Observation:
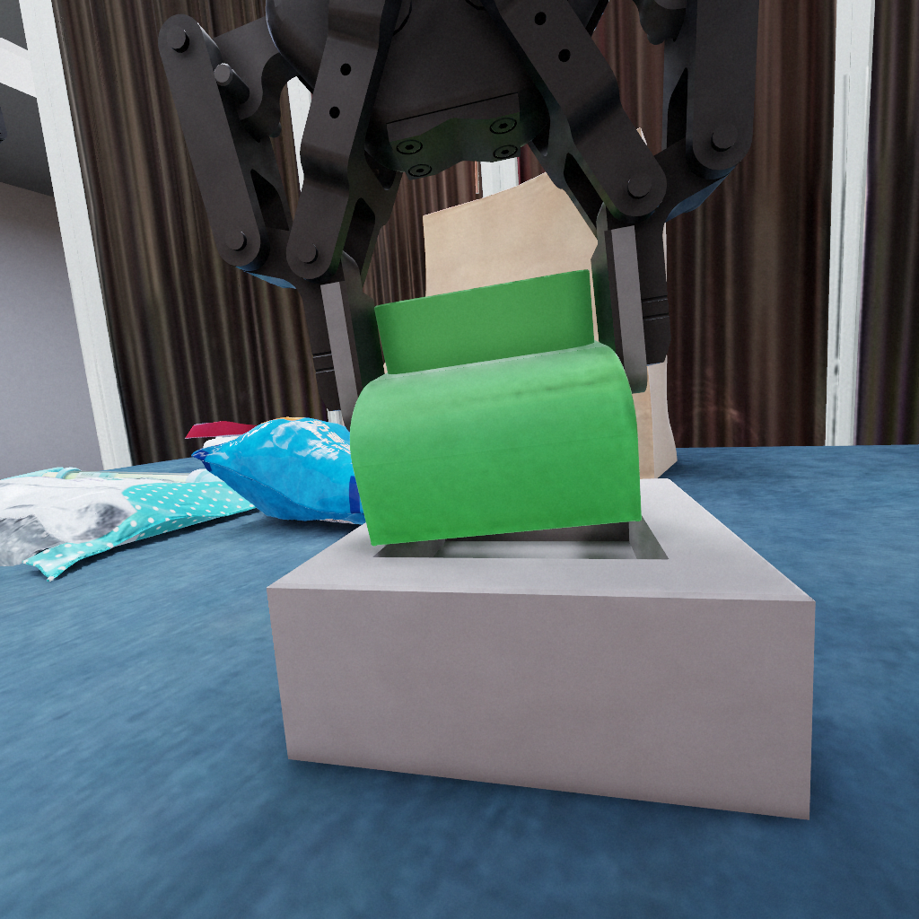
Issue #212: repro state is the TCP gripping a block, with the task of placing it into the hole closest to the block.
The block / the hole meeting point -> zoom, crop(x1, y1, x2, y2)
crop(250, 200, 820, 770)
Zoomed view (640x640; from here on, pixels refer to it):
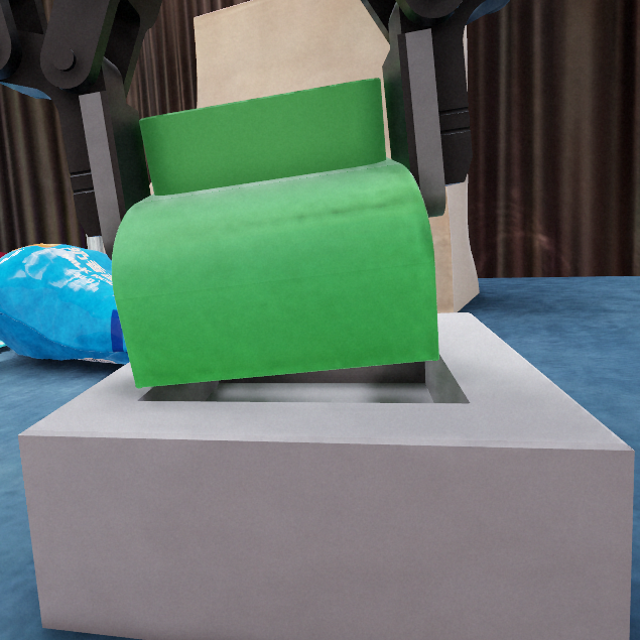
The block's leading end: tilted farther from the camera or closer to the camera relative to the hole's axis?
farther
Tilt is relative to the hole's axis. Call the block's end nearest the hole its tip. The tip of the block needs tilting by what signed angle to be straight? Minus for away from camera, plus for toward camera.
+11°
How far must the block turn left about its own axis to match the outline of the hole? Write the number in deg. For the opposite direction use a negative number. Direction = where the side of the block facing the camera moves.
+5
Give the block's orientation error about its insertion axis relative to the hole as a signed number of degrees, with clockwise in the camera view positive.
-5°
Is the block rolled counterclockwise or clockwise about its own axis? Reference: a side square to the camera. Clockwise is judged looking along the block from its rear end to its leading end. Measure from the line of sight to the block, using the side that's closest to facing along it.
clockwise
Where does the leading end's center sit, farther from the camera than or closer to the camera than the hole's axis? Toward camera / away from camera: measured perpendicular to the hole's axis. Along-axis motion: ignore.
farther
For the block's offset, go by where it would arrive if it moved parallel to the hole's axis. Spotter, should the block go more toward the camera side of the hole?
Yes
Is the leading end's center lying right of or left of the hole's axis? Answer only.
left
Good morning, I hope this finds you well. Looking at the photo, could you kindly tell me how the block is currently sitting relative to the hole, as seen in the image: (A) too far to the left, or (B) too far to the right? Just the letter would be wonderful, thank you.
A
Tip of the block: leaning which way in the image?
Right
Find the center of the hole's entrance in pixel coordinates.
[306, 358]
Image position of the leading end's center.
[284, 319]
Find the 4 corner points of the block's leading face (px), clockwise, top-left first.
[190, 294], [387, 270], [440, 360], [135, 389]
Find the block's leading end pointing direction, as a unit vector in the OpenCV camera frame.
[0.16, 0.94, 0.30]
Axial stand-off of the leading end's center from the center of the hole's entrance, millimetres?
9.8 mm
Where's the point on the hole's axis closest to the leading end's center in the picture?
[304, 320]
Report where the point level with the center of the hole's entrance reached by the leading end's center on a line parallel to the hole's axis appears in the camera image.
[286, 356]
